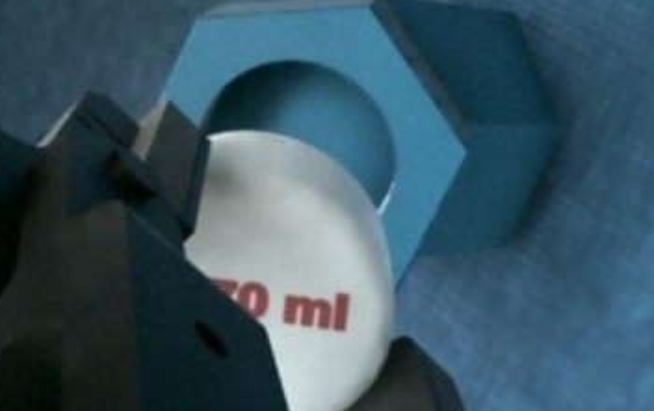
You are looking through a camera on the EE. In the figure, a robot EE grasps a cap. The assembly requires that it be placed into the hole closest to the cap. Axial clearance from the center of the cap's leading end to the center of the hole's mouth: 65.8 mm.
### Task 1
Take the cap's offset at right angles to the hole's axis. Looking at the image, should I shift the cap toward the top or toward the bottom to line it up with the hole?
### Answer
Shift it toward the bottom of the image.

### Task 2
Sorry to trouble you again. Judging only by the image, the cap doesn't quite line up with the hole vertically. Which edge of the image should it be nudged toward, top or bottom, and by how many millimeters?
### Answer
Bottom, 1 mm

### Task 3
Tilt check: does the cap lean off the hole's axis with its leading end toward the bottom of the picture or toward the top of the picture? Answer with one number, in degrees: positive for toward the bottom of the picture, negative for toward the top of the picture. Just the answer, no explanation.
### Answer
-7

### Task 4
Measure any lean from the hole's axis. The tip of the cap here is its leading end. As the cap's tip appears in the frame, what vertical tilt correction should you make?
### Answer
Tip tilted down

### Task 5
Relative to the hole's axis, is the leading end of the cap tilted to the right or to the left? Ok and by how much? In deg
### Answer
5° left

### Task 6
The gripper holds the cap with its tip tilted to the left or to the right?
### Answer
The tip is tilted to the left.
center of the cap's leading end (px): x=255, y=255
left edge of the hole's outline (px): x=195, y=155
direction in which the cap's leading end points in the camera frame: [0.09, -0.23, 0.97]
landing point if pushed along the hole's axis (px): x=311, y=151
